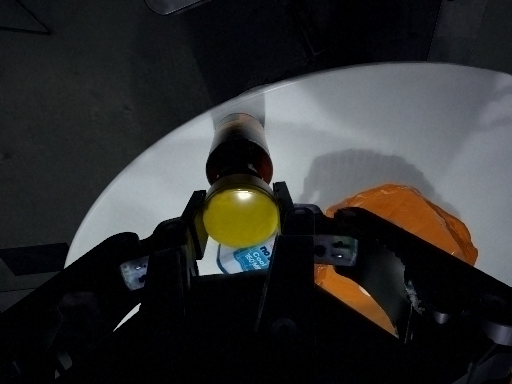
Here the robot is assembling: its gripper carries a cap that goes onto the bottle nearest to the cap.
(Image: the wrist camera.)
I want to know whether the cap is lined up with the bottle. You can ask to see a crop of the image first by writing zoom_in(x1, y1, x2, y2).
zoom_in(160, 110, 300, 250)
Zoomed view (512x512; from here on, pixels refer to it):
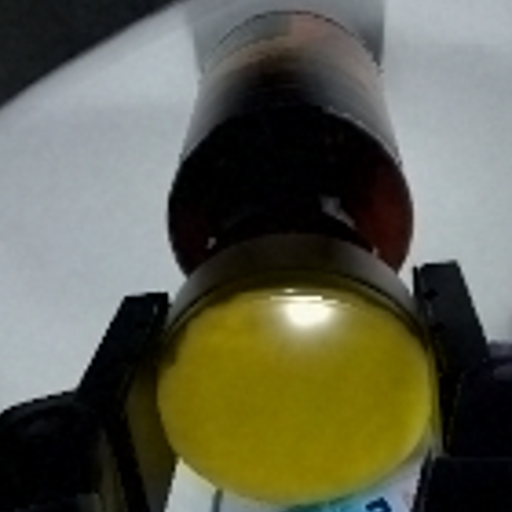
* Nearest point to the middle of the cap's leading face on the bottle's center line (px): (291, 369)
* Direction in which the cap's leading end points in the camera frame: [-0.06, -0.54, 0.84]
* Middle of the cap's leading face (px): (294, 346)
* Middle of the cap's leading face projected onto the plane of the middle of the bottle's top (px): (294, 268)
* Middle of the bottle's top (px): (291, 289)
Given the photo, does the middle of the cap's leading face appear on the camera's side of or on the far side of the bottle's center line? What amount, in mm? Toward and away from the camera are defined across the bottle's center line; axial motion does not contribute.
Camera's side, 4 mm
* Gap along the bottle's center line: 25 mm
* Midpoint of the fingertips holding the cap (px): (297, 334)
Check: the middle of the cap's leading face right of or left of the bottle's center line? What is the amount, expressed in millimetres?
Right, 1 mm
